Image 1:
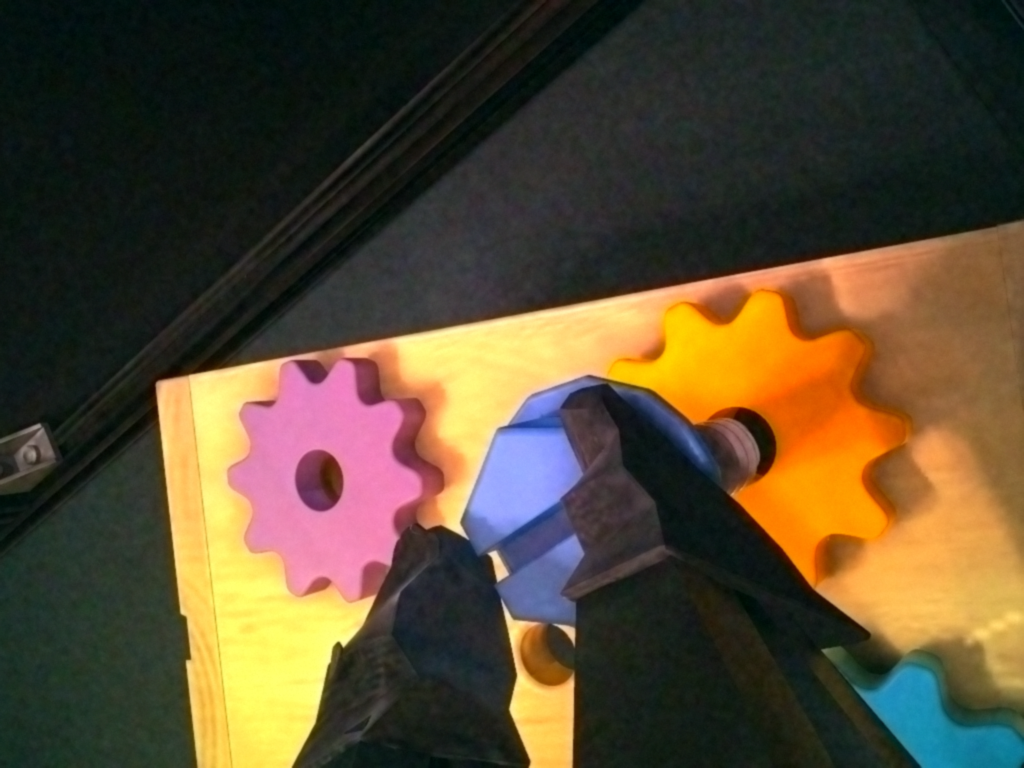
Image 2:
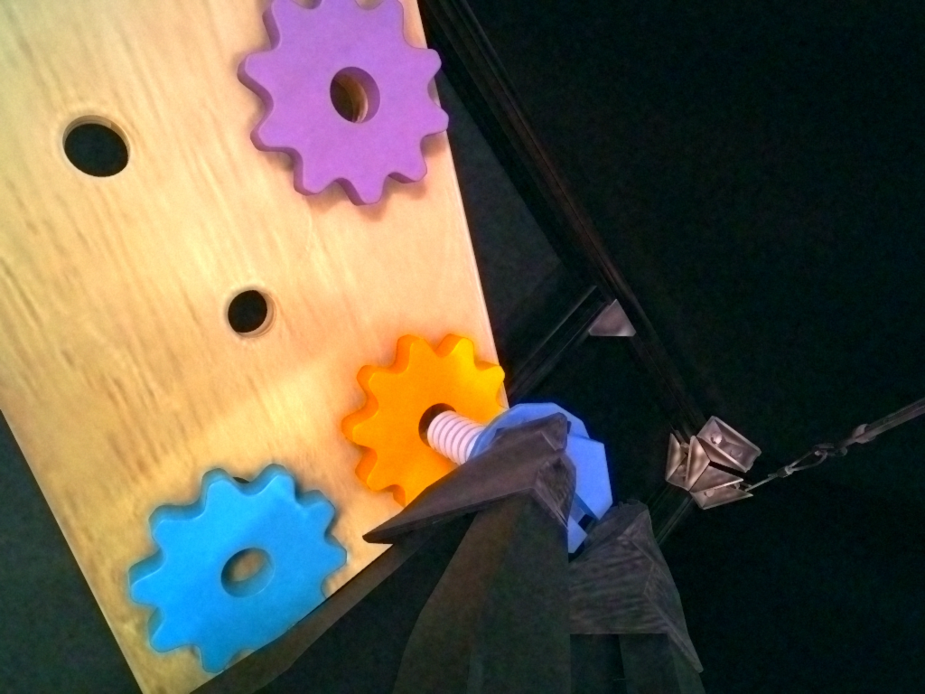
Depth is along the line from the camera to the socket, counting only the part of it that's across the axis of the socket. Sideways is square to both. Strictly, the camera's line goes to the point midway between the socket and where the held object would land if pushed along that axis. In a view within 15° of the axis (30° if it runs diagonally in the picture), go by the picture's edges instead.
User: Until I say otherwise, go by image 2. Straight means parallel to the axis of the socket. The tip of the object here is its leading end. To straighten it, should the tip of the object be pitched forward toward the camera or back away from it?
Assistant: The tip should be pitched forward toward the camera.

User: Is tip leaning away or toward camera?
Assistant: away
